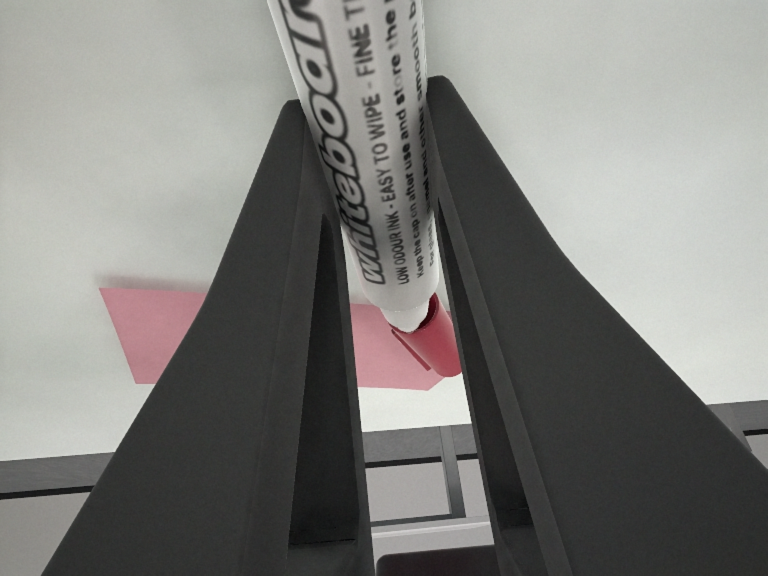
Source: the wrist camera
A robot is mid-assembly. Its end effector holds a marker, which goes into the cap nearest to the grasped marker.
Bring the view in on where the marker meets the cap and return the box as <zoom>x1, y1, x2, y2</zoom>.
<zoom>310, 250, 500, 440</zoom>
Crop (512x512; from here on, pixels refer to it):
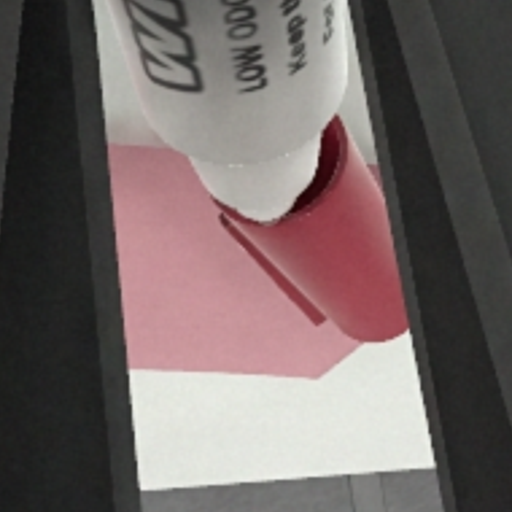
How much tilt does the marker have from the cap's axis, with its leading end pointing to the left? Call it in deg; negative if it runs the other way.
13
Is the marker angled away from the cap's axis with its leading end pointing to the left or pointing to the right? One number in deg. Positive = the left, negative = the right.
13
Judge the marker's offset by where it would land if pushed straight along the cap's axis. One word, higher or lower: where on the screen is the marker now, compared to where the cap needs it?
lower
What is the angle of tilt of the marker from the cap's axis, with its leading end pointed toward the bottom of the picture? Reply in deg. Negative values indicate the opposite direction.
4
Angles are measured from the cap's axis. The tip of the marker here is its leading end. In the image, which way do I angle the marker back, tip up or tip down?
Tip up
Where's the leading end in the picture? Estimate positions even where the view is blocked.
[269, 222]
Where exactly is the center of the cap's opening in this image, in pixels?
[273, 154]
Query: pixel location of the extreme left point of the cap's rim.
[209, 165]
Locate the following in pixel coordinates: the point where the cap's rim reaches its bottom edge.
[275, 217]
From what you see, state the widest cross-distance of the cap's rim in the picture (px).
134 px
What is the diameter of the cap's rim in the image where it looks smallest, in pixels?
115 px
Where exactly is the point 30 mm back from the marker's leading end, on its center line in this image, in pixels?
[235, 39]
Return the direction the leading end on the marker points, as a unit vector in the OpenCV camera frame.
[0.13, 0.53, 0.83]
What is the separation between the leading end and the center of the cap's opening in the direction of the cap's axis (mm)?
4 mm
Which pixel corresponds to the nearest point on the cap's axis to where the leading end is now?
[259, 136]
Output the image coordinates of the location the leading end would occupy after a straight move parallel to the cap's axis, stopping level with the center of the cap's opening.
[283, 238]
